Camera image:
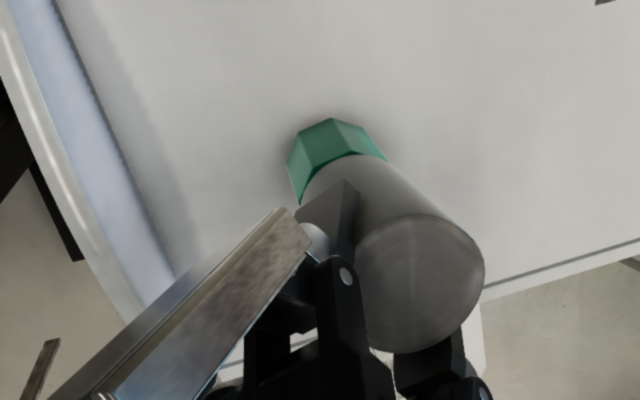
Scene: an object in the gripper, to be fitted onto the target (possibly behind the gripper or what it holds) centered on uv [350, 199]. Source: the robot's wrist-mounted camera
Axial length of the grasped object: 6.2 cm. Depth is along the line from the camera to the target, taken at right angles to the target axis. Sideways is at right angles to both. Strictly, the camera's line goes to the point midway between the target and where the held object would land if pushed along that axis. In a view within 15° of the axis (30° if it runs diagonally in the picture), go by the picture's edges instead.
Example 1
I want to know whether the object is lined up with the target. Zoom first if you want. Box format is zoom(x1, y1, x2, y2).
zoom(260, 80, 580, 400)
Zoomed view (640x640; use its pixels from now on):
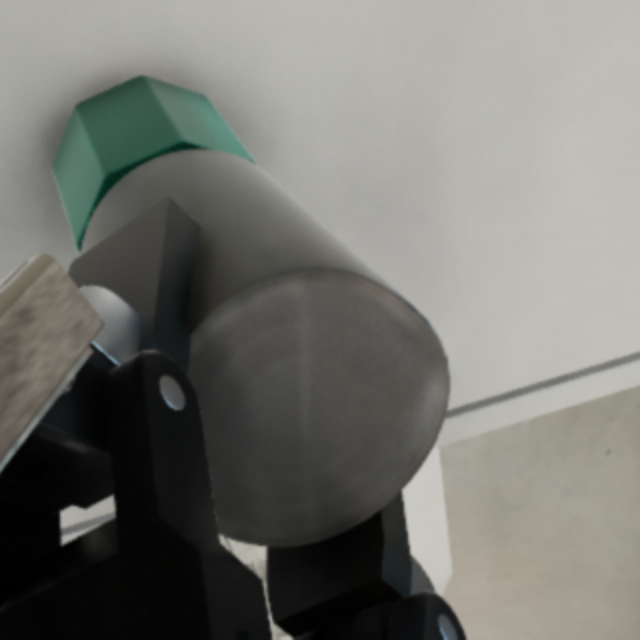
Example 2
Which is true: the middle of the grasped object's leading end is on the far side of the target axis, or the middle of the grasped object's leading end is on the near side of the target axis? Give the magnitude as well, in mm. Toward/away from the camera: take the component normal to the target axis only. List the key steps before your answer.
Leading end at [190, 256], target at [181, 239]
Gap along the axis ≈ 2.8 mm
Pushed straight on, it lands at [186, 249]
Its miss has a component of 11.7 px to the far side
Scale that way ≈ 4.5 px/mm
Offset = 11.7 / 4.5 = 2.6 mm
=> far side, 2.6 mm
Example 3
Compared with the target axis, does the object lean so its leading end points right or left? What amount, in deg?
left, 3°
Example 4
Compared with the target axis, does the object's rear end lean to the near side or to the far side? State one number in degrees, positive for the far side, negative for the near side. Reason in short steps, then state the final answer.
If it were straight, the object would be seen about 31° from end-on
It's seen about 26° from end-on
Its rear end leans 31 - 26 = 5° to the near side, so its leading end points to the far side
=> -5
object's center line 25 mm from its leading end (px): [226, 309]
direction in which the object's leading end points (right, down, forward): [-0.19, -0.35, 0.92]
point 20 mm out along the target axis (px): [206, 289]
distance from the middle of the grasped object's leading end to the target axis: 2.6 mm
